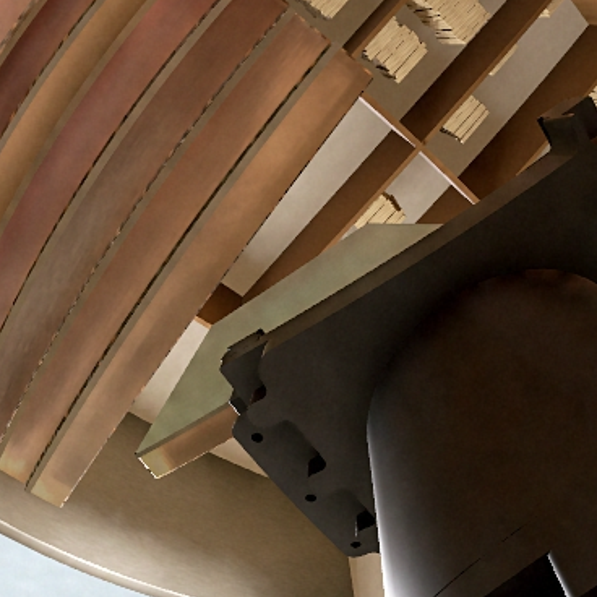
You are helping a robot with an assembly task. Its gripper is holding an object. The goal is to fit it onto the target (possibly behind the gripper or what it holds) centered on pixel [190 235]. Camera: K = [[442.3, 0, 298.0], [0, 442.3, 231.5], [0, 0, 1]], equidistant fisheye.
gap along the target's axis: 74.7 mm
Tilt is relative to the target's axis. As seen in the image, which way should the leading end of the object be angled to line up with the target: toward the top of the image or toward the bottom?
bottom
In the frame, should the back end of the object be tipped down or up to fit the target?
up
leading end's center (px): (294, 297)
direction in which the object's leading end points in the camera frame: [-0.55, -0.83, -0.05]
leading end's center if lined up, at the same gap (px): (306, 313)
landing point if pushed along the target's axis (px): (190, 226)
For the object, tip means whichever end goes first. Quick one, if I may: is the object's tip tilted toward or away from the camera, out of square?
Away
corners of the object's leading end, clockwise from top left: (211, 325), (367, 222), (489, 224), (134, 454)
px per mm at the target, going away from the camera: 0.2
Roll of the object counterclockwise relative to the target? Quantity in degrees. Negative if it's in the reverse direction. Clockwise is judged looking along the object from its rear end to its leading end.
-1
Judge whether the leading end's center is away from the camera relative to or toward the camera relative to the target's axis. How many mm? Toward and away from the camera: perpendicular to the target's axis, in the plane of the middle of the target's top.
Can't tell exactly from this view: probably between 12.0 mm away and 42.0 mm away. I'd look again from closer, or from another side.
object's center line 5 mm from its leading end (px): (299, 304)
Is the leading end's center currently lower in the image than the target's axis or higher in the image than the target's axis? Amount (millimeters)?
higher, 3.7 mm
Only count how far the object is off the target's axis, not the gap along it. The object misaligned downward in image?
No
